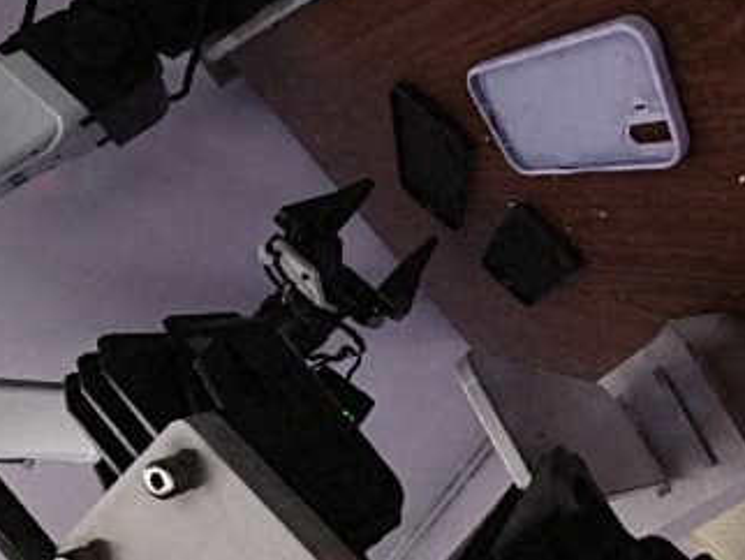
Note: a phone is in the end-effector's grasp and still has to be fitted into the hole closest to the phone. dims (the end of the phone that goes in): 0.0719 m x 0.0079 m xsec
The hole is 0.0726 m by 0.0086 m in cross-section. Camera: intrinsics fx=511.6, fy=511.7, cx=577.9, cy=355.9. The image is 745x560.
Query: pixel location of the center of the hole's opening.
(640, 442)
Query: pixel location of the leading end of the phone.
(632, 434)
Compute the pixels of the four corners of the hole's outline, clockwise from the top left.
(612, 399), (622, 392), (672, 491), (660, 499)
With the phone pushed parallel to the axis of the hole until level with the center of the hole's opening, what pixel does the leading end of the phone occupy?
(637, 437)
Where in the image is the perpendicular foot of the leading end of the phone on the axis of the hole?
(634, 440)
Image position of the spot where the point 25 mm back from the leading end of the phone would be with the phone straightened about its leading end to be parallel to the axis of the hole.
(611, 425)
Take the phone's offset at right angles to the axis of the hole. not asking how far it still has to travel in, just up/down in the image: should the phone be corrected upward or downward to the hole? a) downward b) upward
a
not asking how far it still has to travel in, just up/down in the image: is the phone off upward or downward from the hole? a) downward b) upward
b
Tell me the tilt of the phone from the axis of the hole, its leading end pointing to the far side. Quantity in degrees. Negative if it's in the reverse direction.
+13
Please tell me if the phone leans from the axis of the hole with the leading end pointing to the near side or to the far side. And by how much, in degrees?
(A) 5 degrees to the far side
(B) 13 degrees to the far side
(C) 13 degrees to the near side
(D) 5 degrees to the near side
B
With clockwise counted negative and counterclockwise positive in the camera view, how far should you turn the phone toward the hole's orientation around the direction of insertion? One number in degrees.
-4°
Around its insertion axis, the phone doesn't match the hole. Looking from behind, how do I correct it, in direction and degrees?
Clockwise by 4°
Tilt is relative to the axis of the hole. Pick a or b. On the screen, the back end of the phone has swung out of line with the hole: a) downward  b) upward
a
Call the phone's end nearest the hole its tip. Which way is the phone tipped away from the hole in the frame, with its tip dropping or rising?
rising
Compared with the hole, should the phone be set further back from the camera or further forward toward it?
Further forward
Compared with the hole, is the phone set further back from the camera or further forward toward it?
Further back
